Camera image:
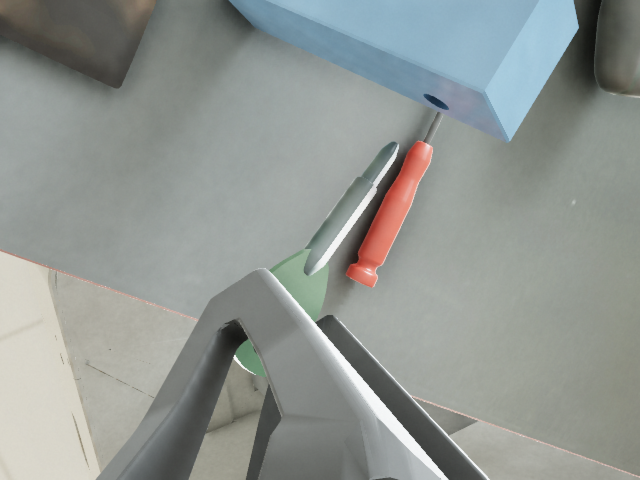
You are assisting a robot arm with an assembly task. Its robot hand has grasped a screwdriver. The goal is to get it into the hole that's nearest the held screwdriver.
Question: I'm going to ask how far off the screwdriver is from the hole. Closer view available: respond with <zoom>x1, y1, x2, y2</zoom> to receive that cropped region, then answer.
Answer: <zoom>270, 70, 470, 270</zoom>
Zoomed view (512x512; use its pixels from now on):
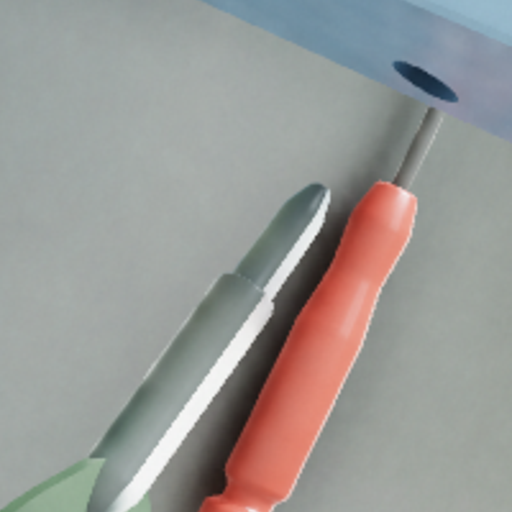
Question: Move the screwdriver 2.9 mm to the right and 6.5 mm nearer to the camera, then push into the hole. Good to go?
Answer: Not yet. Tilt the screwdriver's rear end 4.2° to the right and 18.2° further from the camera, pivoting on its leading end. Then make that move, and guide it straight in.
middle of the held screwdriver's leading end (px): (322, 188)
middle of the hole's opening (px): (425, 81)
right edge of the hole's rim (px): (458, 101)
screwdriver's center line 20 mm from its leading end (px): (198, 357)
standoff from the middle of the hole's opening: 11.3 mm
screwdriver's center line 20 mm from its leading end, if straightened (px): (205, 380)
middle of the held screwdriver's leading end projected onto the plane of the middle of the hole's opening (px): (388, 79)
